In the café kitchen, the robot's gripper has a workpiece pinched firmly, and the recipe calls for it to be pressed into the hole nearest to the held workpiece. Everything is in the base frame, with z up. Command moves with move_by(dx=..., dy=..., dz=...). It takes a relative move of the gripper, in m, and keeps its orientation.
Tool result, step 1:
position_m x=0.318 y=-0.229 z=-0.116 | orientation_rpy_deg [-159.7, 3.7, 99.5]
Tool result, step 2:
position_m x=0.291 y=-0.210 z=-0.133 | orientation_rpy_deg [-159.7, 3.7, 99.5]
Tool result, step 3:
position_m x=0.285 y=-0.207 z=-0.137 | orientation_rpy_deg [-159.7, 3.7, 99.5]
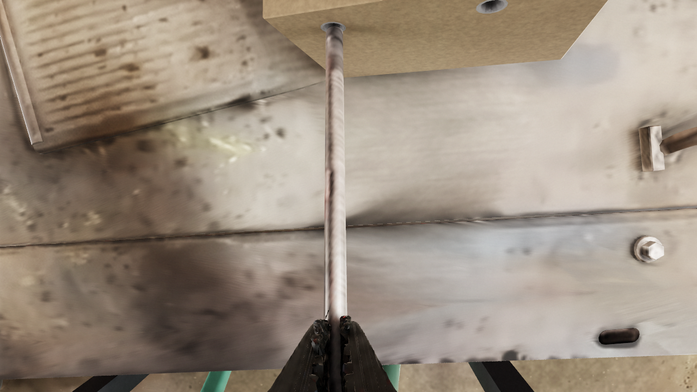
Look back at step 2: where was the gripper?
x=0.291 y=-0.210 z=-0.133
